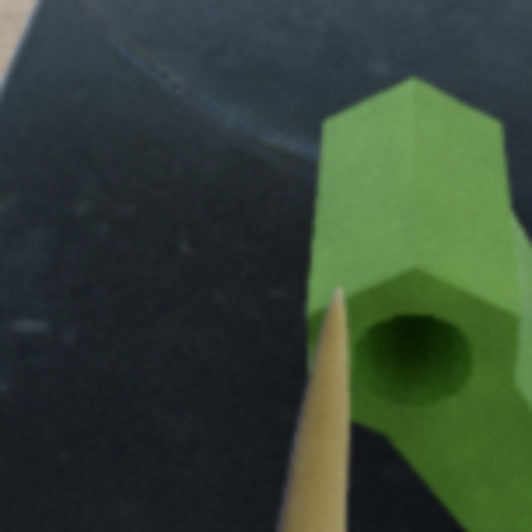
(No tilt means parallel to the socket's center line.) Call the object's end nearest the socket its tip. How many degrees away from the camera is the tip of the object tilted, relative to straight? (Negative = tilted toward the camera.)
-3.6°

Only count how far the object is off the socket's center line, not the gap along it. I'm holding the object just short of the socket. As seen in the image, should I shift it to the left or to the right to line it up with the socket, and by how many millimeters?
To the right, 6 mm

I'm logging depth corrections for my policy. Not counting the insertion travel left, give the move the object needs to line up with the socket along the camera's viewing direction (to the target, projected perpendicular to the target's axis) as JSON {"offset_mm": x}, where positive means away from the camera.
{"offset_mm": 8}

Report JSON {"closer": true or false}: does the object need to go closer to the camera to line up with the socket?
{"closer": false}

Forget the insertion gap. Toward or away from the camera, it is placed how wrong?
Too much toward the camera
